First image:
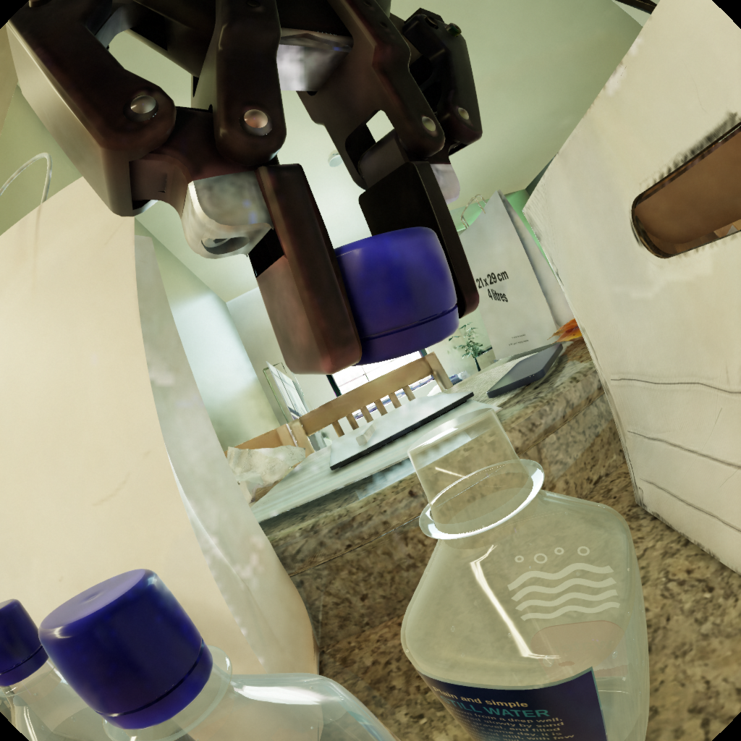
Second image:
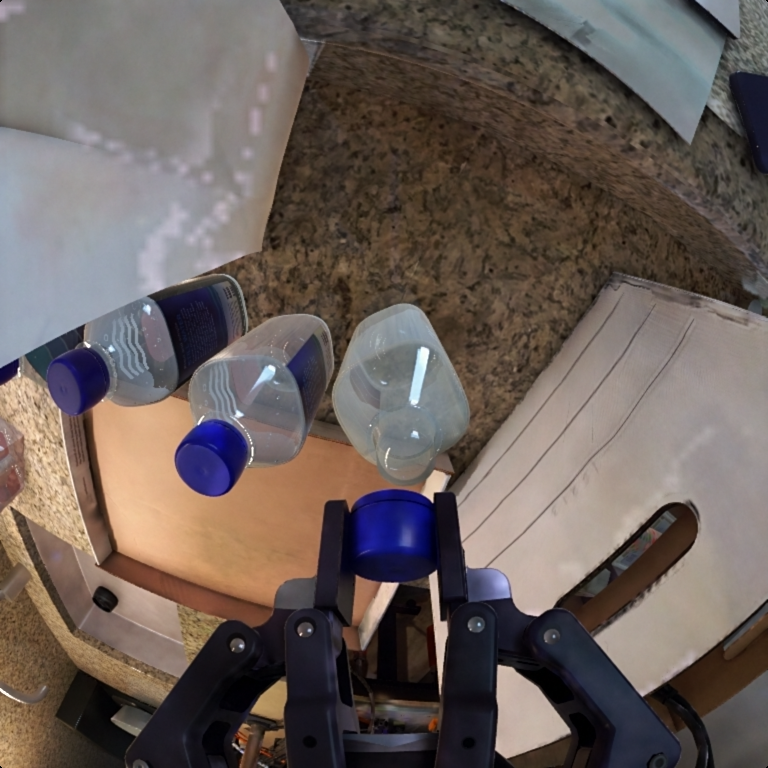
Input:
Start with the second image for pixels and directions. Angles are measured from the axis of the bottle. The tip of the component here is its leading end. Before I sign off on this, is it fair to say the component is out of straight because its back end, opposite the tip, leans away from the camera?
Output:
Yes

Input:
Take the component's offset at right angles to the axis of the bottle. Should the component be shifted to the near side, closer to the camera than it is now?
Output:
Yes

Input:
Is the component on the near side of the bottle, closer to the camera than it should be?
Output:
No

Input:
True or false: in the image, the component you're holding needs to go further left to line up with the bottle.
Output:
False
